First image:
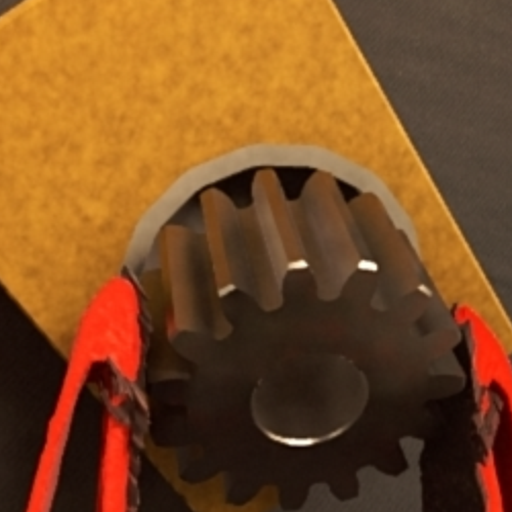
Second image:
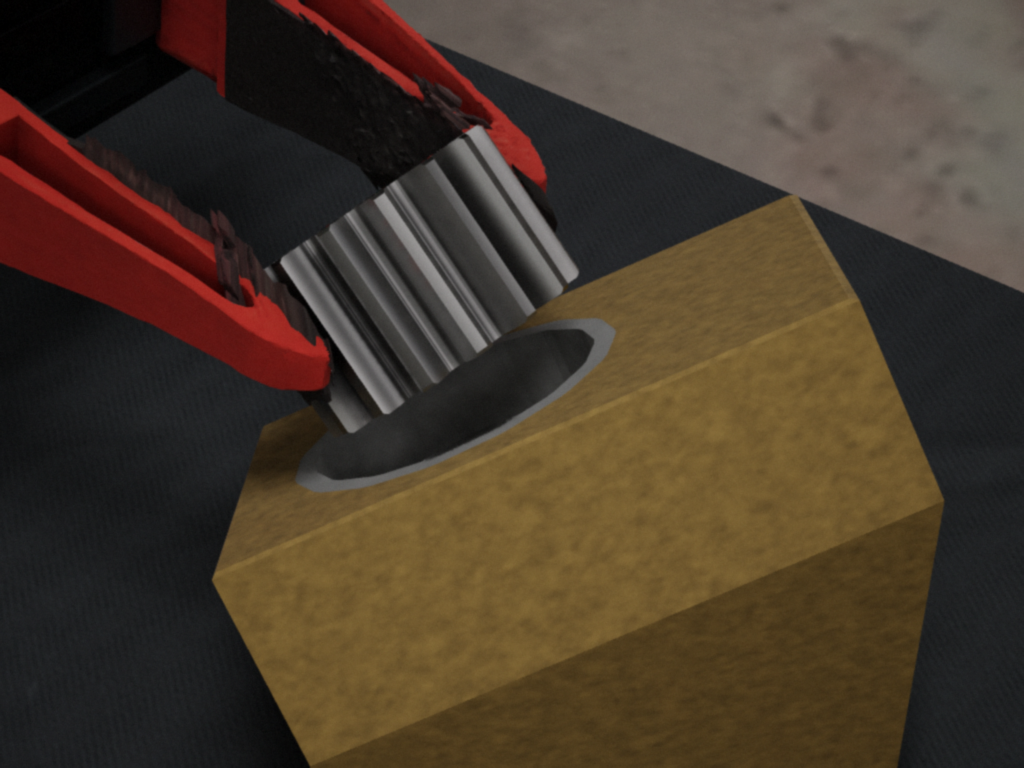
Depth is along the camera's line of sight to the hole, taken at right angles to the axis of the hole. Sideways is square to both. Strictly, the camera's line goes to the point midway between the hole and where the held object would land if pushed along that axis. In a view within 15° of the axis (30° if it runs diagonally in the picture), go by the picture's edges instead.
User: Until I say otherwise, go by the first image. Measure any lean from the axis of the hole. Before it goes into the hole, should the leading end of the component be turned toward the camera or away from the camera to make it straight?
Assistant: away
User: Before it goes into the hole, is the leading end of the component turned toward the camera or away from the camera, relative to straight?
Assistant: toward
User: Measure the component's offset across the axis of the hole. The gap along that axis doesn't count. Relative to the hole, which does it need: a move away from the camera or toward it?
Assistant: away
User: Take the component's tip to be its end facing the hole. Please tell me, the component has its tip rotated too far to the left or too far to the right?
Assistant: Too far to the right.
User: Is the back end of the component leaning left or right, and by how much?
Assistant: Left, 7°
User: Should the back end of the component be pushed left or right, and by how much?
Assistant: Right, 7°
